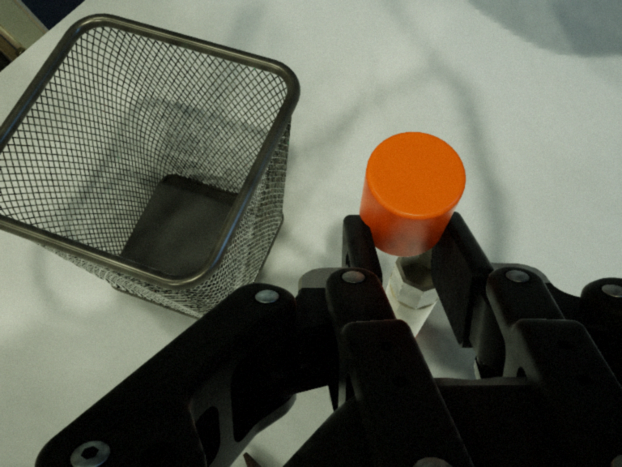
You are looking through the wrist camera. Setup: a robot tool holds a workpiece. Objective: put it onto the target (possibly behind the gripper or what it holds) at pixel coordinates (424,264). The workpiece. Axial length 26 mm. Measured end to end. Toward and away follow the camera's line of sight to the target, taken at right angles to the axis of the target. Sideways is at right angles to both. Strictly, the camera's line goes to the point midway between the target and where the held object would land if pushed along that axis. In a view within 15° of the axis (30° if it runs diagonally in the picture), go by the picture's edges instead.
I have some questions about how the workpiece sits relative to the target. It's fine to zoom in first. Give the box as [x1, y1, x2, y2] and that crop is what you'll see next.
[290, 170, 520, 400]
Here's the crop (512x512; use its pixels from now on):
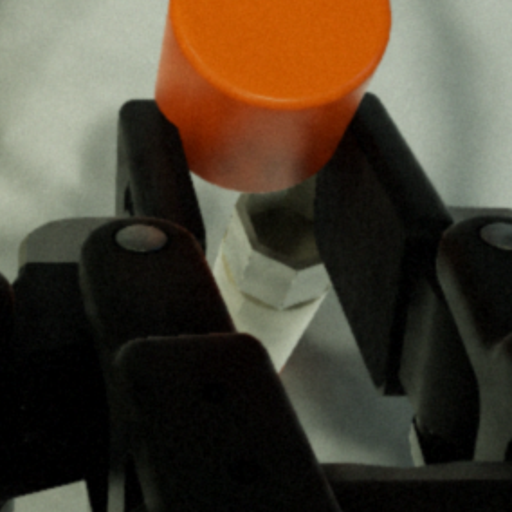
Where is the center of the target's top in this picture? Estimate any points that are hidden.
(299, 209)
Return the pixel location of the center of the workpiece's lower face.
(248, 106)
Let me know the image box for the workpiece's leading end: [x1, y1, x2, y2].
[153, 22, 344, 195]
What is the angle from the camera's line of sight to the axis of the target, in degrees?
22
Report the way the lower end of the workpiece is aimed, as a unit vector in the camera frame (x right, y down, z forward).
[0.01, 0.39, 0.92]
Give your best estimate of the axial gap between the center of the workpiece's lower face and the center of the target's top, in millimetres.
35.9
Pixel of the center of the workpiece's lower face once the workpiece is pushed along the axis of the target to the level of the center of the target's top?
(224, 204)
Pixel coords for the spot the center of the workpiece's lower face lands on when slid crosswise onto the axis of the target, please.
(338, 112)
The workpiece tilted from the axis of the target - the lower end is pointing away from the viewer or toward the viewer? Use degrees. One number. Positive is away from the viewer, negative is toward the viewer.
-1
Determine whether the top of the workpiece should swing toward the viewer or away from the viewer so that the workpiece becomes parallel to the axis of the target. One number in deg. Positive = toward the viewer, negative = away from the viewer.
1
